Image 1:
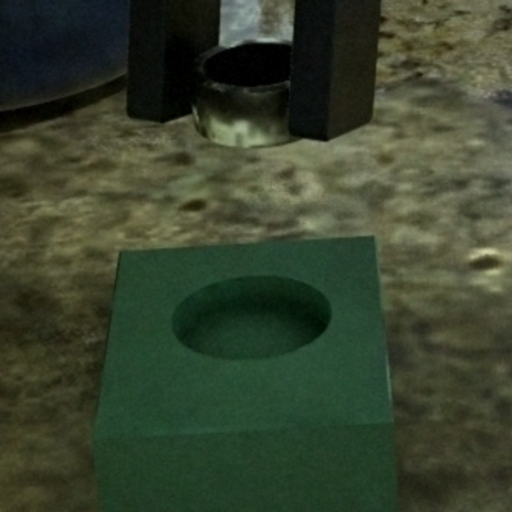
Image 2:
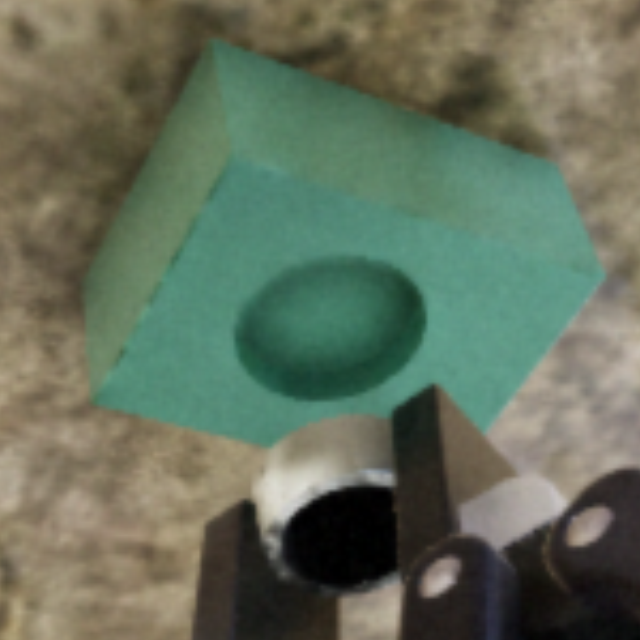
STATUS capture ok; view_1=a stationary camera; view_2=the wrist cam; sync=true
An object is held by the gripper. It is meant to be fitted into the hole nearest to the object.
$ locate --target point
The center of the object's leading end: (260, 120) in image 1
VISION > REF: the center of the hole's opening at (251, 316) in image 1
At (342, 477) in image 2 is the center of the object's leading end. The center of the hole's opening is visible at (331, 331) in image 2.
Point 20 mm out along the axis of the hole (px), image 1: (242, 222)
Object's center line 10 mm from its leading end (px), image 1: (256, 68)
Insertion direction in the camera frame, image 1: [0.07, 0.86, 0.50]
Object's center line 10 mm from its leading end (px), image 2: (354, 532)
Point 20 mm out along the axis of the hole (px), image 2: (352, 423)
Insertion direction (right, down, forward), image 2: [-0.18, -0.67, 0.72]
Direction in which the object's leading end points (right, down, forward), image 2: [-0.17, -0.66, 0.73]
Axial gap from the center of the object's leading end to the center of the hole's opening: 3.7 cm
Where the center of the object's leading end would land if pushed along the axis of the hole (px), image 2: (303, 298)
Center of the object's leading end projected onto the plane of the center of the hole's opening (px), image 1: (275, 295)
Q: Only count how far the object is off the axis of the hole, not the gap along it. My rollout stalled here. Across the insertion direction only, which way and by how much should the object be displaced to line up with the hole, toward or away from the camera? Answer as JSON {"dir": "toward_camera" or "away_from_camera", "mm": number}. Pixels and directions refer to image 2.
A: {"dir": "away_from_camera", "mm": 8}
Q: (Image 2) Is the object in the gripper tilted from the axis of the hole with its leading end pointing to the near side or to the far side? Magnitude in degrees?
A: 1° to the far side
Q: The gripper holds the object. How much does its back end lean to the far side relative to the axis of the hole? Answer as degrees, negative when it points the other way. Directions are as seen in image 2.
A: -1
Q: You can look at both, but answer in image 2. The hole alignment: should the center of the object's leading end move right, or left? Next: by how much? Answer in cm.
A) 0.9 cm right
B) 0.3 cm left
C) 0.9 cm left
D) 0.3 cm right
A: D
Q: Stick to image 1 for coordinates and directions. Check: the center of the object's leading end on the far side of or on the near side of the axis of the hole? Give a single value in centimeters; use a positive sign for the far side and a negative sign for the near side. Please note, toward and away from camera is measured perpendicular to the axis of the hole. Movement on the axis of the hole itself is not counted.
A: 0.7
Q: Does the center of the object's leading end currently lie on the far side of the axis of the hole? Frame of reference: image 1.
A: Yes
